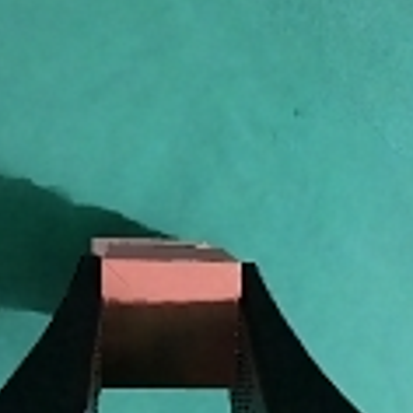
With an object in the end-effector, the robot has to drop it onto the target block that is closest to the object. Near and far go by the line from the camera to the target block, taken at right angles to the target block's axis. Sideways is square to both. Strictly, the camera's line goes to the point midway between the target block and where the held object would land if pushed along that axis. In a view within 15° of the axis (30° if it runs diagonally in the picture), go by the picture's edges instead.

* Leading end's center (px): (165, 299)
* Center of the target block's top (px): (160, 296)
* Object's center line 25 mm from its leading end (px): (169, 321)
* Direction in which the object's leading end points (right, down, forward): [-0.10, -0.19, 0.98]
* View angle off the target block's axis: 17 degrees
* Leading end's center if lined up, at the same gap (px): (164, 299)
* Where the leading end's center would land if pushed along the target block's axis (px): (161, 296)
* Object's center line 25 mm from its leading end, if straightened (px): (193, 315)
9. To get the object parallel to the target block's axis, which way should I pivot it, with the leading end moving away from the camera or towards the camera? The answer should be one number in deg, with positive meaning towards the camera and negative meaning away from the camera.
+10
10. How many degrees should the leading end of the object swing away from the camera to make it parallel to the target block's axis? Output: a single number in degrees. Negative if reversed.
-10
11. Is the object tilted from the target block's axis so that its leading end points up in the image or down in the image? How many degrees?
Up, 9 degrees
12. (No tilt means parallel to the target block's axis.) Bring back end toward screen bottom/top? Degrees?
Toward screen top, 9°
